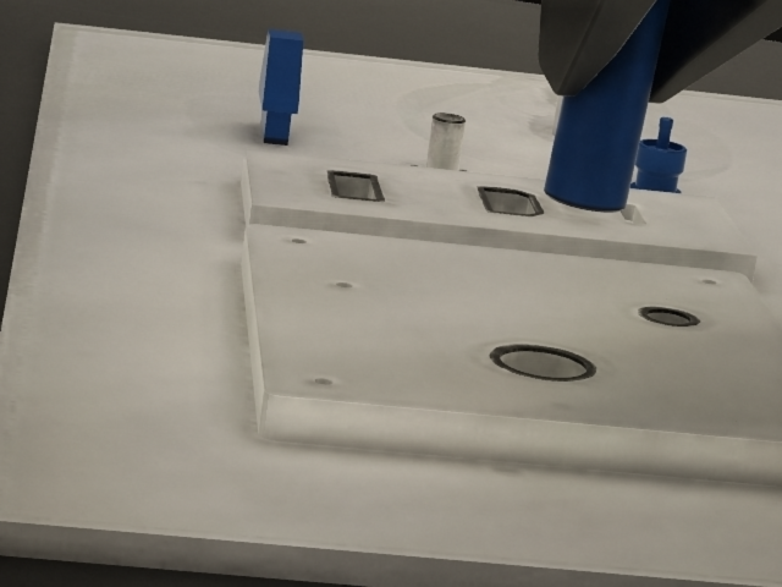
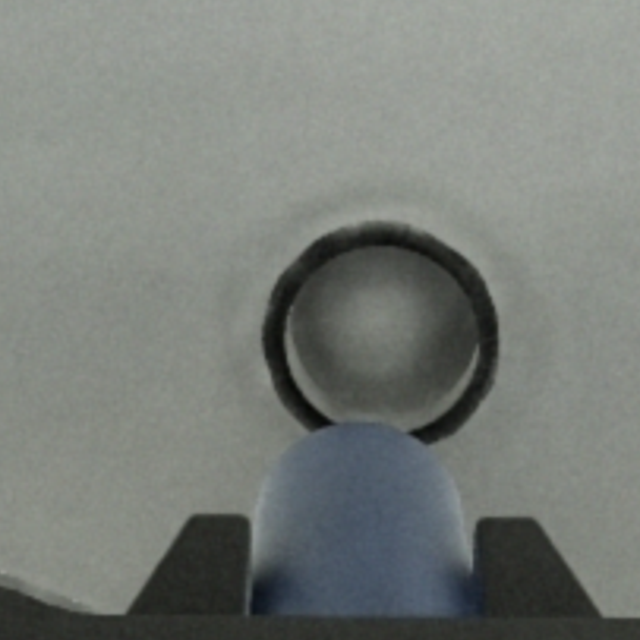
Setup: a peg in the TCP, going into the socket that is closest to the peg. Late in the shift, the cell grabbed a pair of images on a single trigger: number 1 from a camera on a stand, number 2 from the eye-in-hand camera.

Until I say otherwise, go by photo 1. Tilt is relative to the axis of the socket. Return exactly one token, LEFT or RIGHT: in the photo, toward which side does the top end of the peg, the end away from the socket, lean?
RIGHT
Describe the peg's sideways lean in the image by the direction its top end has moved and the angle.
Right, 3°
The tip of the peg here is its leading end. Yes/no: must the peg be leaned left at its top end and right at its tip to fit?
yes
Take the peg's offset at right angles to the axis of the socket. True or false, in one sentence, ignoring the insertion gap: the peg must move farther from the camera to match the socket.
True, it must move farther from the camera.
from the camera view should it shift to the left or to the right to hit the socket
to the left
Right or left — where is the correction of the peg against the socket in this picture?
Left
